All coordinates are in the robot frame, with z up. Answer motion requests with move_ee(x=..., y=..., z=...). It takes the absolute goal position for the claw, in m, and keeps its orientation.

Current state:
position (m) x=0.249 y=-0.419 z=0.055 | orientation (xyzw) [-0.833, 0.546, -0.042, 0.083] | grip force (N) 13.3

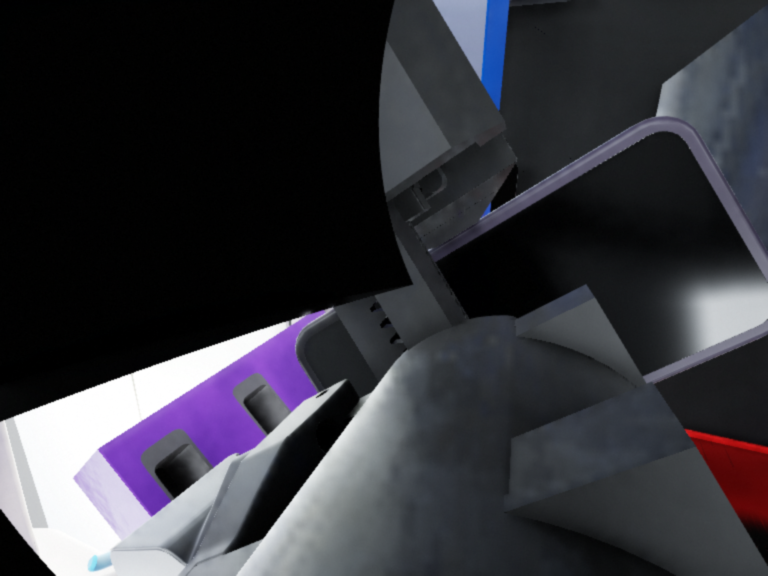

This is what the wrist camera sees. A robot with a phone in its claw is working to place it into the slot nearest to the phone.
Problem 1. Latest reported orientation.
[-0.833, 0.546, -0.042, 0.083]
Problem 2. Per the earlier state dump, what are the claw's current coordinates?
x=0.249 y=-0.419 z=0.055
